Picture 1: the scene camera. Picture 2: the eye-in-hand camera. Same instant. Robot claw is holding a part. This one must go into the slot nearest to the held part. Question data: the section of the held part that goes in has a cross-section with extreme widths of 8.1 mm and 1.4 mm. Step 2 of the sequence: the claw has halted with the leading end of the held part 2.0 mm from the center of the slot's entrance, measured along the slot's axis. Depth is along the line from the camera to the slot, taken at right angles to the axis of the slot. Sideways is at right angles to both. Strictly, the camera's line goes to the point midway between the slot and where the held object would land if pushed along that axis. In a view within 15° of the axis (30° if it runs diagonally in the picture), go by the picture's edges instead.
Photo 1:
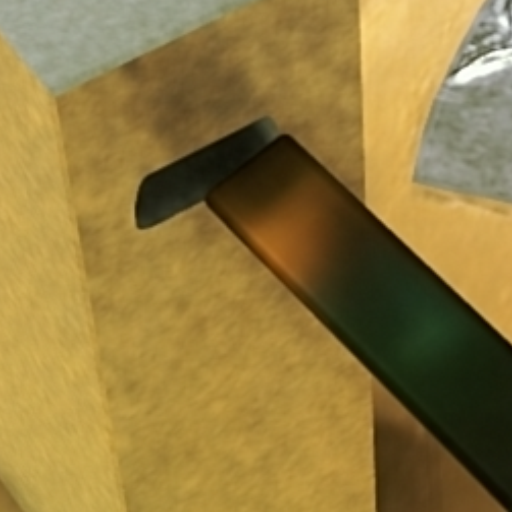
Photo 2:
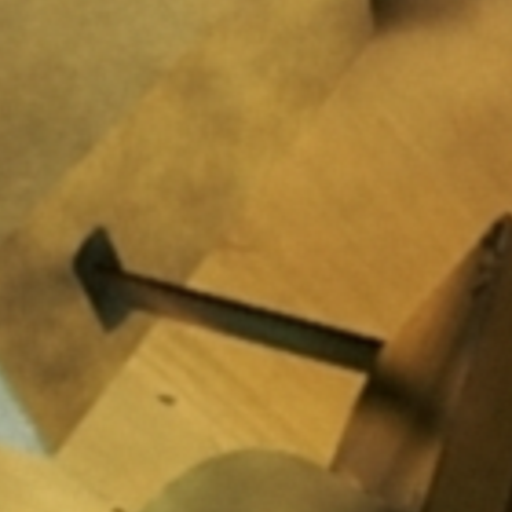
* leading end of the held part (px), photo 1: [242, 163]
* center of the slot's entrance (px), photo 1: [207, 172]
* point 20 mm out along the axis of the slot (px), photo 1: [361, 350]
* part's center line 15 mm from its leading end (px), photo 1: [365, 281]
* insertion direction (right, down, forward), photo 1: [-0.57, -0.65, 0.50]
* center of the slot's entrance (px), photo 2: [105, 282]
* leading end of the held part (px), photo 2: [107, 285]
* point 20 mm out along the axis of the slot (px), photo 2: [281, 323]
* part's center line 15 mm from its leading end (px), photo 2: [234, 321]
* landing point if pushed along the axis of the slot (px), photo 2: [90, 281]
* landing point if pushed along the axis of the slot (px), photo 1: [227, 146]
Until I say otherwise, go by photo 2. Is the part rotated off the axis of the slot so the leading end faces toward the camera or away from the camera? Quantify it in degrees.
away, 4 deg
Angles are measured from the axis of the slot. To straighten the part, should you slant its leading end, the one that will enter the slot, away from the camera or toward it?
toward
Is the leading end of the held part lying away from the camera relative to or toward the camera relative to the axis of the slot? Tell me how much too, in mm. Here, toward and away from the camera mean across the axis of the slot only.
toward, 2.4 mm
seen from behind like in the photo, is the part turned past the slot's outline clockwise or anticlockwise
anticlockwise
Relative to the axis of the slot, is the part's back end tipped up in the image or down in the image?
down
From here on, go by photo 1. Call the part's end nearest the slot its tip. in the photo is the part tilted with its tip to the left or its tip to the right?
left
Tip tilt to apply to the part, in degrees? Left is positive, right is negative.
-4°
